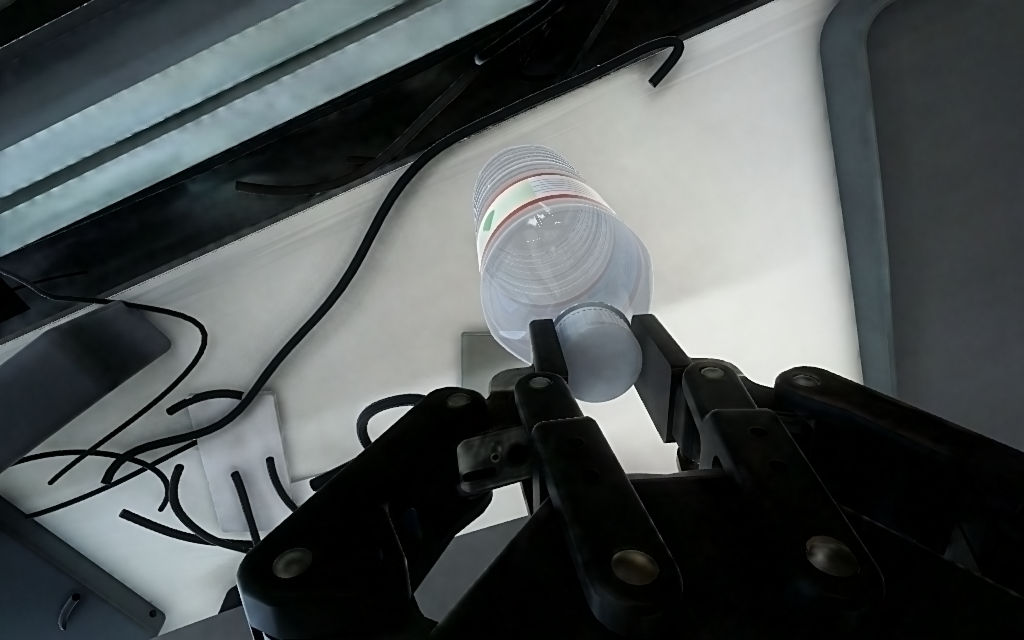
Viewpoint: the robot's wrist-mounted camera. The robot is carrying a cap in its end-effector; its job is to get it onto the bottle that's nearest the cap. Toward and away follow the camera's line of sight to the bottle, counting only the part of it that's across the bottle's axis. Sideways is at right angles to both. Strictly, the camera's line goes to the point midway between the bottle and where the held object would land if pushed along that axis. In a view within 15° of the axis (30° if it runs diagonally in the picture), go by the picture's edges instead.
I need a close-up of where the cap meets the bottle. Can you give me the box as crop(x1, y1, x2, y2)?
crop(510, 290, 650, 430)
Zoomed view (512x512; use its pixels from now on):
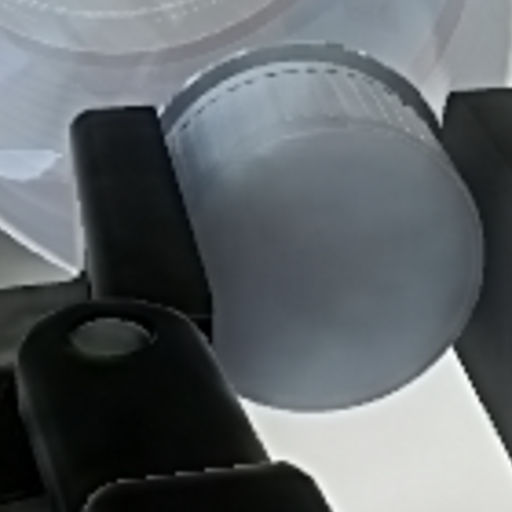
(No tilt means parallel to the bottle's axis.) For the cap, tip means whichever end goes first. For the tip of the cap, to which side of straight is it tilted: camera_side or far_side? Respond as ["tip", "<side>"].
["tip", "far_side"]
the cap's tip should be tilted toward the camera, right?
yes
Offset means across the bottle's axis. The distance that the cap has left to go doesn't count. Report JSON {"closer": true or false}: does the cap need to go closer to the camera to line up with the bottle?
{"closer": false}
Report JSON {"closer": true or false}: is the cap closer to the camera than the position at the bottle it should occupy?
{"closer": true}
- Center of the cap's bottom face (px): [289, 190]
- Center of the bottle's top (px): [277, 158]
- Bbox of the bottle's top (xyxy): [147, 37, 407, 272]
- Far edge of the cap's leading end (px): [346, 321]
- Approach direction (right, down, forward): [-0.09, -0.44, 0.89]
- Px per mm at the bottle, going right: 11.3
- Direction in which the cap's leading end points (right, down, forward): [-0.04, -0.36, 0.93]
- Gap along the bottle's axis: 8.5 mm
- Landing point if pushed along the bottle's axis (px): [269, 144]
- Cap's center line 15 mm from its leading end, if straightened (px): [329, 282]
